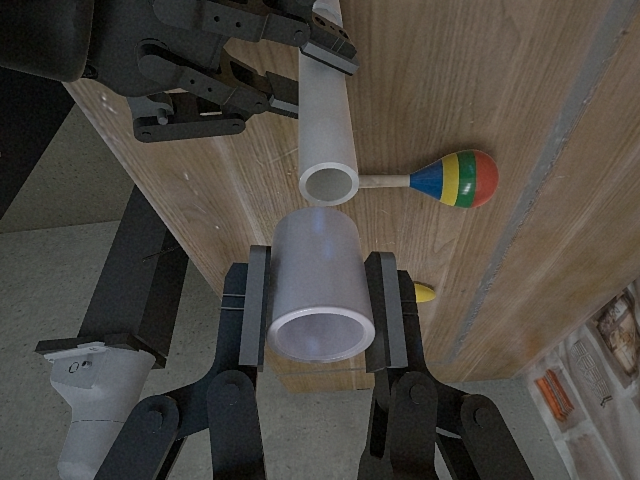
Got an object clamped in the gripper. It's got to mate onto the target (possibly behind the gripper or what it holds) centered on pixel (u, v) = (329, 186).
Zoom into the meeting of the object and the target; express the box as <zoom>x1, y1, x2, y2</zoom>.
<zoom>170, 140, 450, 420</zoom>
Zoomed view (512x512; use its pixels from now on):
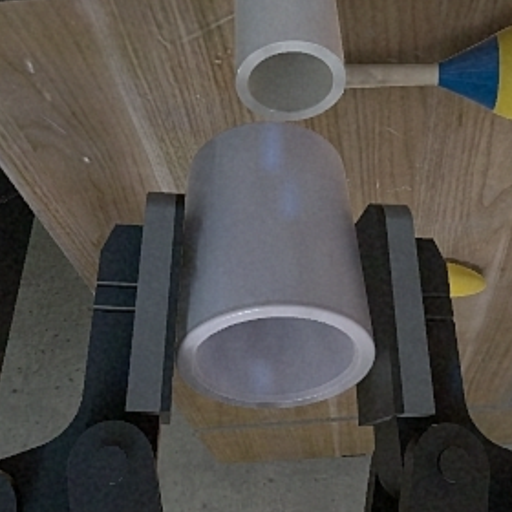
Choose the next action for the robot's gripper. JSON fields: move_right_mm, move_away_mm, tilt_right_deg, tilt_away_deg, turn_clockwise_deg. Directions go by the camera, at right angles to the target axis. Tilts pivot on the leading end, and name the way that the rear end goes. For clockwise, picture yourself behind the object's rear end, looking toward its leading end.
{"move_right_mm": 6.9, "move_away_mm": -0.4, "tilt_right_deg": -1, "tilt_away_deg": 8, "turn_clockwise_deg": 0}
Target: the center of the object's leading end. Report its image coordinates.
[266, 180]
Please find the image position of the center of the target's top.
[291, 84]
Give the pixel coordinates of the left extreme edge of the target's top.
[235, 87]
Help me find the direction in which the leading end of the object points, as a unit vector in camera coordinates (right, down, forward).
[-0.05, -0.71, 0.70]
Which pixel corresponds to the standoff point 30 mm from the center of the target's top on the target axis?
[298, 184]
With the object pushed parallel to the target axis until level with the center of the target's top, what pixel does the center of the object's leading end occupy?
[262, 87]
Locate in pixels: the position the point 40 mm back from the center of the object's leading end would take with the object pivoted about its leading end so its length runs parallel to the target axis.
[273, 358]
